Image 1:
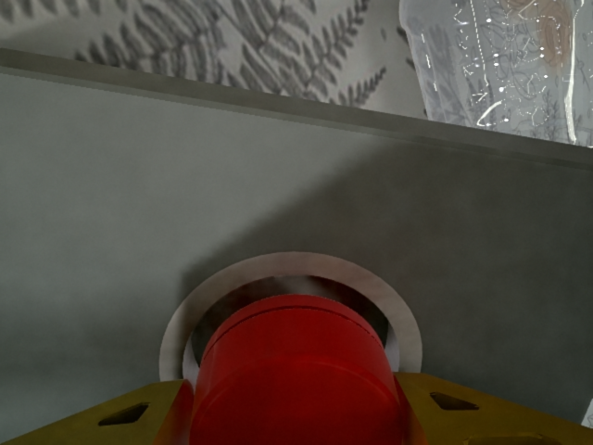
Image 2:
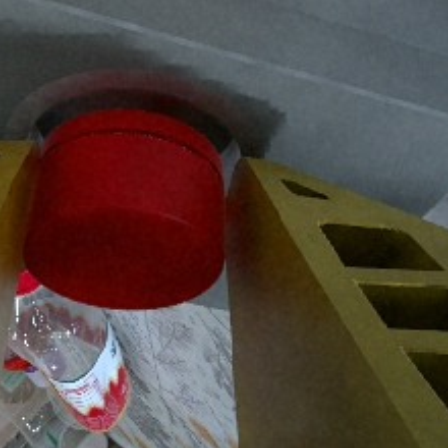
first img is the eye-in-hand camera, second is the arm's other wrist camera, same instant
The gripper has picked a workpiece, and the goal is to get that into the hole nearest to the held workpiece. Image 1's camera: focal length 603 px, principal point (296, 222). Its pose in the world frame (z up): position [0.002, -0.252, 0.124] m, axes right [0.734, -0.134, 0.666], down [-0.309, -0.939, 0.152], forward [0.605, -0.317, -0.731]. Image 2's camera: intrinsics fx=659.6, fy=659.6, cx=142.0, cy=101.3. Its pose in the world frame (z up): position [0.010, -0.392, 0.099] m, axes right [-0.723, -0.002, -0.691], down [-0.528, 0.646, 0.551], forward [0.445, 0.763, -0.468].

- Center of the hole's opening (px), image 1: (293, 372)
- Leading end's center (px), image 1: (294, 376)
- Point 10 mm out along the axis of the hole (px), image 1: (295, 413)
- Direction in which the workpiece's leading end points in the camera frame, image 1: [-0.04, -0.36, 0.93]
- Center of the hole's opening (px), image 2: (130, 165)
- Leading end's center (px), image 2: (129, 171)
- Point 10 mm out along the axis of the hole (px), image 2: (126, 218)
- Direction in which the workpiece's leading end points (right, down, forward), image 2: [0.06, -0.73, 0.68]
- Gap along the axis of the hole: 1.2 mm
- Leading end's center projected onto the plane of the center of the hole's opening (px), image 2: (129, 165)
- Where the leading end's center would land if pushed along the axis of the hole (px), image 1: (294, 371)

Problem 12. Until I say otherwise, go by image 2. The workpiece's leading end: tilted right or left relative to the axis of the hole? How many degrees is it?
0 degrees

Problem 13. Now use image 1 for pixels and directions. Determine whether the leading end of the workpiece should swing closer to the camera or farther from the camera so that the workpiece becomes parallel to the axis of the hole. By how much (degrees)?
0 degrees
